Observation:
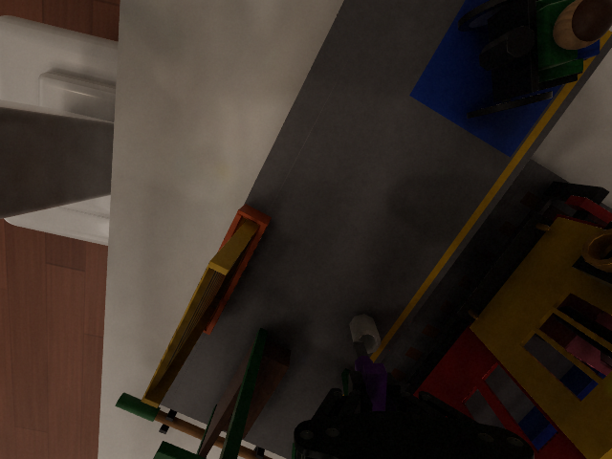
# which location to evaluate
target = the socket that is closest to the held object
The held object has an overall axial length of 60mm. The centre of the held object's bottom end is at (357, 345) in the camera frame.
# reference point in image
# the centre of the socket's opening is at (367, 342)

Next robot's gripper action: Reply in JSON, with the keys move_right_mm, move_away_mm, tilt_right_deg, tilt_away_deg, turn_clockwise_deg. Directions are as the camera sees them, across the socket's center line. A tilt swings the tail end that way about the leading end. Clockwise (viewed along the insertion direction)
{"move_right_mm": 8.0, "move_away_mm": 12.5, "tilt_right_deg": -3, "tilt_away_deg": 7, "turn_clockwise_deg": 0}
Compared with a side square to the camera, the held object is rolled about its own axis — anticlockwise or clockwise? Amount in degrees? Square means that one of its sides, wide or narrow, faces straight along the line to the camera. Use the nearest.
Can't tell exactly from this view: probably between 30 degrees clockwise and 2 degrees clockwise. A closer look or another angle would help.
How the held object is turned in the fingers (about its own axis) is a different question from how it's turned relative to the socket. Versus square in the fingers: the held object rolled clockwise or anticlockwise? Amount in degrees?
Hard to tell from this view: probably between 14 degrees clockwise and 15 degrees anticlockwise. I'd look again from closer, or from another side.
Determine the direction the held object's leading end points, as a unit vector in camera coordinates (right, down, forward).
[0.01, -0.14, 0.99]
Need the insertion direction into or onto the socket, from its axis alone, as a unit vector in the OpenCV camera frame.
[0.02, -0.26, 0.96]
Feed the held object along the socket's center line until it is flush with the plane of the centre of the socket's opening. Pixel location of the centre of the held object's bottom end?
(354, 331)
